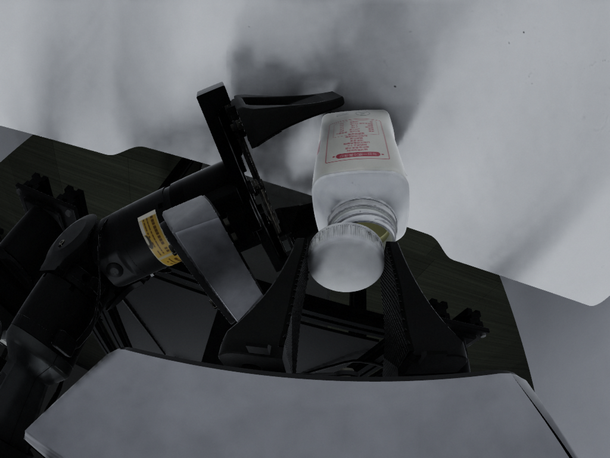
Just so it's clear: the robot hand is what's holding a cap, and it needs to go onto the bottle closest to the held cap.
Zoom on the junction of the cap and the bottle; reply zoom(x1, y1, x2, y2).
zoom(250, 190, 430, 370)
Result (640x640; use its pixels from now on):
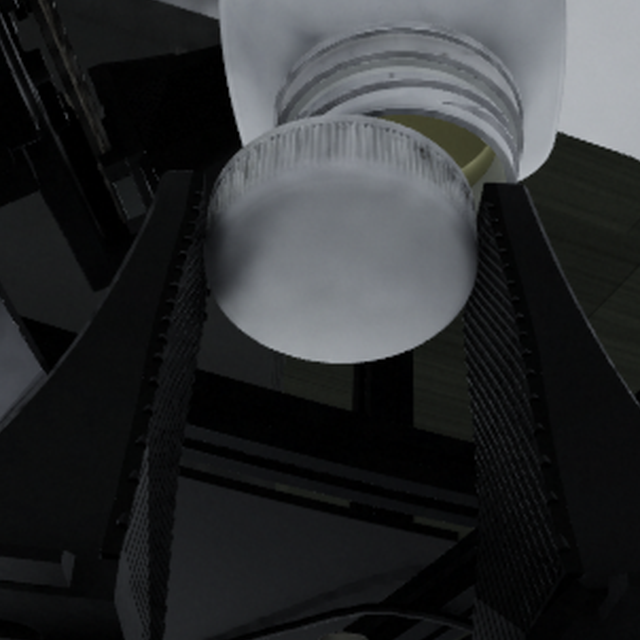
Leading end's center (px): (341, 222)
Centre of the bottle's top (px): (400, 195)
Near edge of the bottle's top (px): (402, 107)
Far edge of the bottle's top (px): (398, 271)
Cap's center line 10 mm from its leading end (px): (341, 269)
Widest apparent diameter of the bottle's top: 232 px
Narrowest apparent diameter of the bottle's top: 163 px
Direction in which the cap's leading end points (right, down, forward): [0.11, -0.60, 0.79]
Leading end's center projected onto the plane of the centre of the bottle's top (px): (342, 195)
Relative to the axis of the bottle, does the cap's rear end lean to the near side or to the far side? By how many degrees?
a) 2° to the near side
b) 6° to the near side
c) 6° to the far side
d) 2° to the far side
b
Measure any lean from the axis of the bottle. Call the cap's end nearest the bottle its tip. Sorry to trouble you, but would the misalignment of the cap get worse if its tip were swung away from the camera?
Yes
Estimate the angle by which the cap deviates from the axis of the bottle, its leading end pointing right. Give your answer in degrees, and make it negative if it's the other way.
-1
